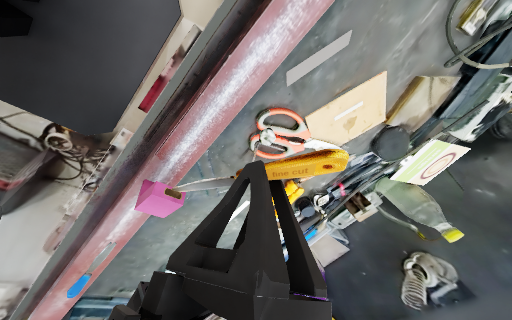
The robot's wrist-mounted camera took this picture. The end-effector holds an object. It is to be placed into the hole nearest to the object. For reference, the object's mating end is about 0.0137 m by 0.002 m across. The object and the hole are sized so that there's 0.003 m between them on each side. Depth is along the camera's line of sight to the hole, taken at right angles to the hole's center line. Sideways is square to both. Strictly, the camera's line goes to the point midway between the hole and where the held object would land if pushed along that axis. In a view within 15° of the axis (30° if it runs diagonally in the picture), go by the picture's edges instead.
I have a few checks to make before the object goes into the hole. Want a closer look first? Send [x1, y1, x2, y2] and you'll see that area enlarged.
[120, 150, 220, 250]
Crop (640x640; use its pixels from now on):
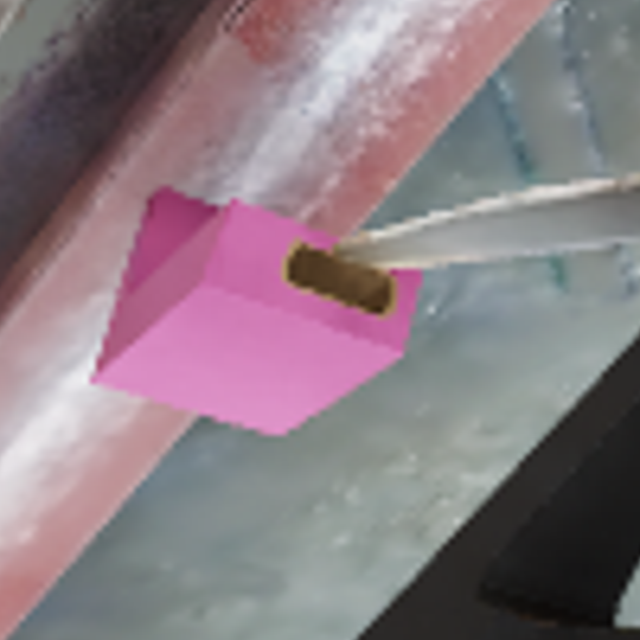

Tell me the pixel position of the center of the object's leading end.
(344, 256)

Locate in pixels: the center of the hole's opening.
(341, 280)

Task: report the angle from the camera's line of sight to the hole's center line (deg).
34

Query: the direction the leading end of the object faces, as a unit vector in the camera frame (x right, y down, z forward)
[-0.77, 0.18, 0.61]

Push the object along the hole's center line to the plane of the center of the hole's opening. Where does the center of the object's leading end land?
(337, 262)

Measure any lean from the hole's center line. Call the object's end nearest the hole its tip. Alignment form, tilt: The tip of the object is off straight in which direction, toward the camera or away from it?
The tip is off straight by 10° away from the camera.

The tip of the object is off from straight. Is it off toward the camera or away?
away

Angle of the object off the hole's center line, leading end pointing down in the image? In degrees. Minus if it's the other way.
-14

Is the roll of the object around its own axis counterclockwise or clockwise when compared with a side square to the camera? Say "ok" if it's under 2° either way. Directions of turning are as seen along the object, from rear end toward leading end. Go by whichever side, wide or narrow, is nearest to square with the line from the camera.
clockwise
